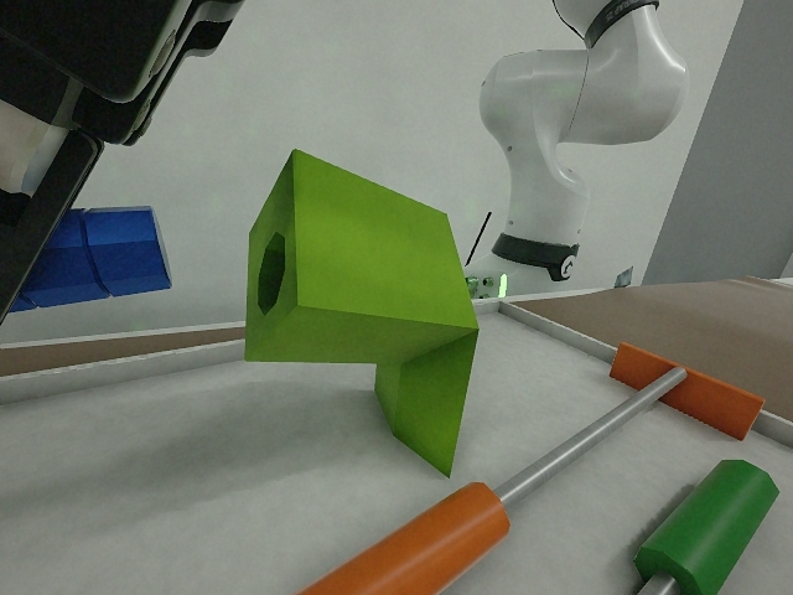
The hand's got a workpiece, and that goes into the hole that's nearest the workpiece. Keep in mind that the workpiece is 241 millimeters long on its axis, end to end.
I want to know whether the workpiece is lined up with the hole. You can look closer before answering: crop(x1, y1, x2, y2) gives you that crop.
crop(40, 80, 360, 400)
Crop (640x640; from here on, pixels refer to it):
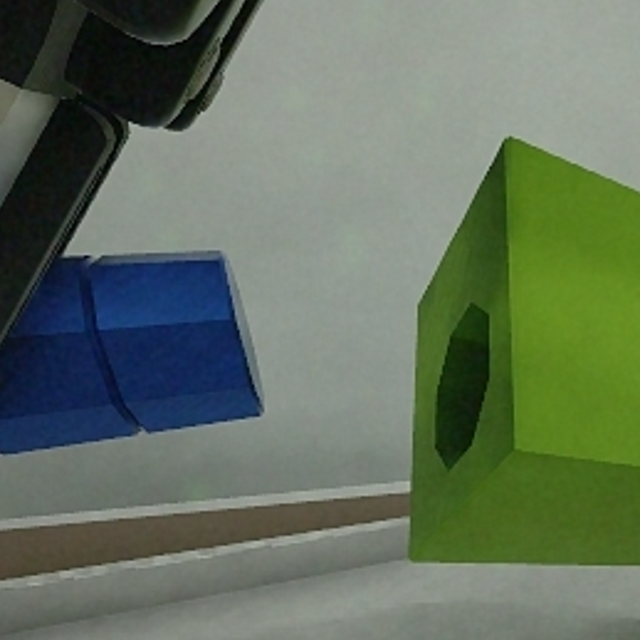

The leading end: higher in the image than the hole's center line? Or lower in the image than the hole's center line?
Higher

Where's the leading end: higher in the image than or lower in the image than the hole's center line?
Higher

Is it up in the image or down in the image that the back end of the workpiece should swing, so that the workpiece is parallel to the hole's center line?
Up
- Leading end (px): [245, 333]
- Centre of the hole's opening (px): [460, 385]

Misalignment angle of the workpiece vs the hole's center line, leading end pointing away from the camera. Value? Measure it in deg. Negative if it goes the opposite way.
-4
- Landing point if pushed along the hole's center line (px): [451, 373]
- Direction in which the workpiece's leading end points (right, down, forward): [0.84, -0.19, 0.51]

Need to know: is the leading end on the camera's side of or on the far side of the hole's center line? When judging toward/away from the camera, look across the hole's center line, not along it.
Far side
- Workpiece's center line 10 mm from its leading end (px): [120, 345]
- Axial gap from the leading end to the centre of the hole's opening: 20.7 mm
